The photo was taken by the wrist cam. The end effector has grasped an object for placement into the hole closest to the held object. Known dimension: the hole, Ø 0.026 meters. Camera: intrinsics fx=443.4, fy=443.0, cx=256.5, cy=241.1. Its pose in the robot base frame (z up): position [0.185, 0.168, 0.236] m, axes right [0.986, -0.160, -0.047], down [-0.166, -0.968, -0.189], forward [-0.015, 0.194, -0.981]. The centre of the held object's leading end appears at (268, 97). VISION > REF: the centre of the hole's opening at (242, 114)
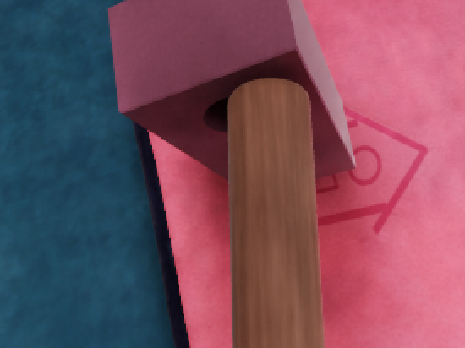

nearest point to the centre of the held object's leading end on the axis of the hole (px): (243, 120)

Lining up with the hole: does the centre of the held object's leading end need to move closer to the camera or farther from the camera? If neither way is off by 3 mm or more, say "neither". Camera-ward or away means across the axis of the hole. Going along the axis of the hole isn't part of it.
farther

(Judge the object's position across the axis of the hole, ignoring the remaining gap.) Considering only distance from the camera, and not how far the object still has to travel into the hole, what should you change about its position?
Move it farther from the camera
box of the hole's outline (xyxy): [203, 93, 280, 132]
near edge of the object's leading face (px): (265, 74)

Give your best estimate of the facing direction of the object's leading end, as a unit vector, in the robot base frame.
[0.13, 0.99, -0.01]
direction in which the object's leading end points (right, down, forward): [-0.03, -0.98, 0.20]
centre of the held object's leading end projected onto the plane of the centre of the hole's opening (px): (267, 90)

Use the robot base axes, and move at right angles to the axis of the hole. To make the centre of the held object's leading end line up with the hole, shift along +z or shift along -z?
-z

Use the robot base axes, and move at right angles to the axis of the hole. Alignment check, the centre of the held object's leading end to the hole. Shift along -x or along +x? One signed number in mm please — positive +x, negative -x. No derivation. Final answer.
-8.7
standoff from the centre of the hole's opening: 2.3 mm
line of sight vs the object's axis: 60°

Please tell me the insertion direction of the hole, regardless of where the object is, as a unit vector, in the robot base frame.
[0.00, 1.00, 0.00]

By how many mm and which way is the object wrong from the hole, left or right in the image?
9.1 mm right

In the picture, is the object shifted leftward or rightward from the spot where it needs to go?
It's shifted rightward.
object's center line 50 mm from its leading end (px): (274, 259)

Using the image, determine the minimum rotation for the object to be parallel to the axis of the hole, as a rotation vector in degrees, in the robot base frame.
[1, 0, 7]

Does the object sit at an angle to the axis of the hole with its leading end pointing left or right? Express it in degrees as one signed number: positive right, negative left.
7
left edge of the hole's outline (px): (203, 121)
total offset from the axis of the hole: 15.3 mm
